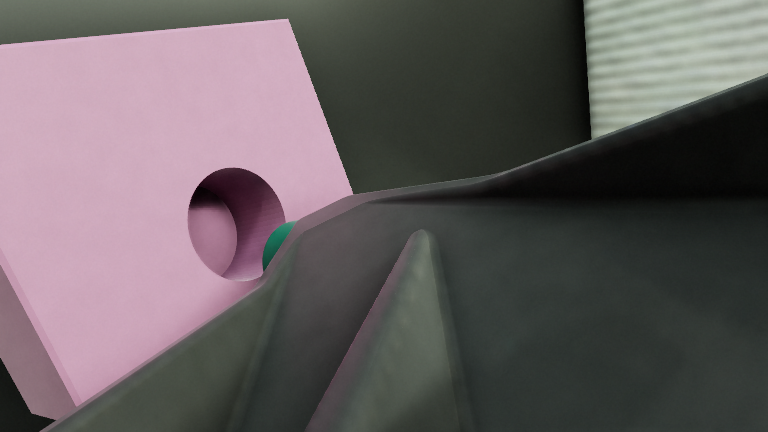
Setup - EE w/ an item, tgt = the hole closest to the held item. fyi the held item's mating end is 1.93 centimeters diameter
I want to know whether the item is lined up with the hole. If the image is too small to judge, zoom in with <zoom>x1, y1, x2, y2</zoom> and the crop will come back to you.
<zoom>120, 90, 400, 370</zoom>
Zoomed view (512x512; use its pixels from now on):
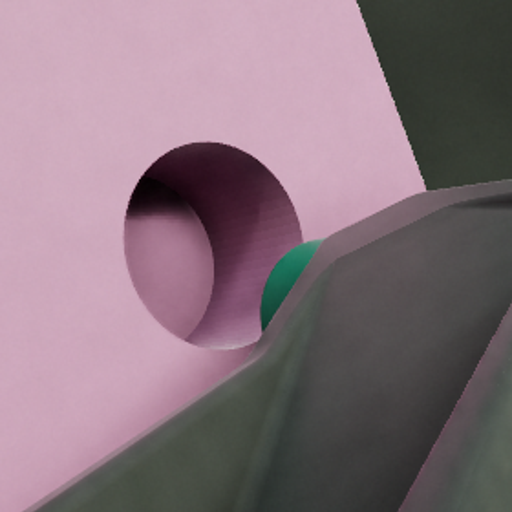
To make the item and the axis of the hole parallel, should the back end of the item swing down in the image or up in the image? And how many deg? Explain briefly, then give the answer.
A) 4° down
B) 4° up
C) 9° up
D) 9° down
Leading end at (321, 312)
10 mm back along its center line: (376, 311)
If it were straight, that would be at (382, 303)
The difference has a component of 6.2 px down in the image
At about 9.2 px/mm, that's 6.2 / 9.2 = 0.7 mm
Its back end leans asin(0.7 / 10) = 4° that way, so its leading end points up in the image
Answer: B
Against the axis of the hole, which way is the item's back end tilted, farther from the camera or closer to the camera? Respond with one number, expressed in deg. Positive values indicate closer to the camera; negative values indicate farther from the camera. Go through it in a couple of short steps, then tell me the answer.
Leading end at (321, 312)
10 mm back along its center line: (376, 311)
If it were straight, that would be at (382, 303)
The difference has a component of 6.6 px closer to the camera
At about 6.61 px/mm, that's 6.6 / 6.61 = 1.0 mm
Its back end leans asin(1.0 / 10) = 6° that way, so its leading end points farther from the camera
Answer: +6
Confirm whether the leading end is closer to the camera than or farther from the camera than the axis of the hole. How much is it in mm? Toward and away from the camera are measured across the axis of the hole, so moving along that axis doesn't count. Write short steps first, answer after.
Leading end at (321, 312), hole at (221, 244)
Gap along the axis ≈ 2.4 mm
Pushed straight in, it lands at (308, 314)
Its miss has a component of 72.7 px farther from the camera
Scale that way ≈ 7.13 px/mm
Offset = 72.7 / 7.13 = 10.2 mm
Answer: farther, 10.2 mm
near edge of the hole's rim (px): (125, 257)
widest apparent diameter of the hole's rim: 210 px
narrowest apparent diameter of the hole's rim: 177 px
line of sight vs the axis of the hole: 36°
